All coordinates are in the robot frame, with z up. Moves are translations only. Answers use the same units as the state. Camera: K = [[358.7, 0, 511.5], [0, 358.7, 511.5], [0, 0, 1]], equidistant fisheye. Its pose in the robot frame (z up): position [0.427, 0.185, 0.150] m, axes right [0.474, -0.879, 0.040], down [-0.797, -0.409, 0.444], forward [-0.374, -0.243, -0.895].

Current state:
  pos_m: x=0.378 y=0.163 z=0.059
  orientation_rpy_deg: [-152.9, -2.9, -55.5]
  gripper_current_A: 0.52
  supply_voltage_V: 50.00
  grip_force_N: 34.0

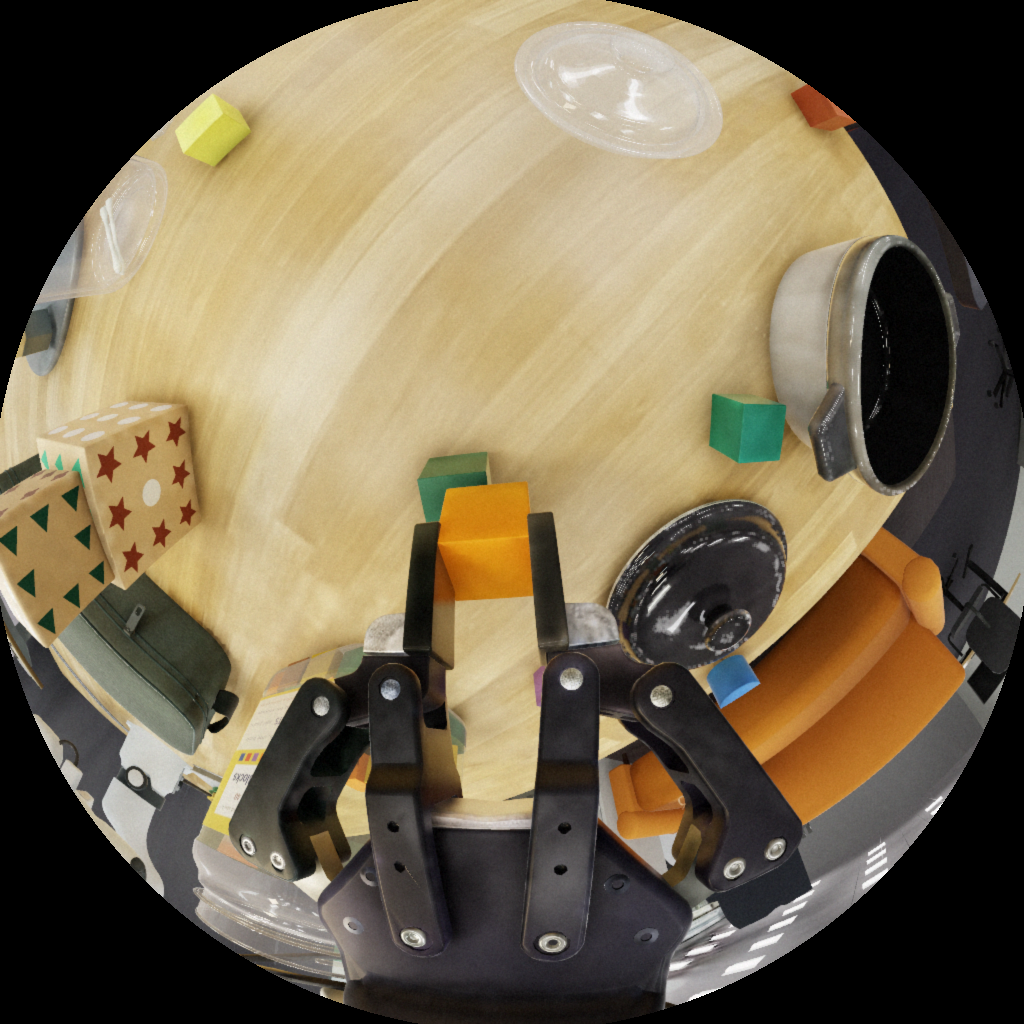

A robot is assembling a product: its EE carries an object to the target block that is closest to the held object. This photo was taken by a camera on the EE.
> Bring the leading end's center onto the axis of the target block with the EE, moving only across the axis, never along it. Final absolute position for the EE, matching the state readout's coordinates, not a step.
x=0.370 y=0.174 z=0.059
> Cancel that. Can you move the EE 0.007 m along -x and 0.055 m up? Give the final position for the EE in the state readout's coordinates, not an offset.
x=0.371 y=0.163 z=0.114
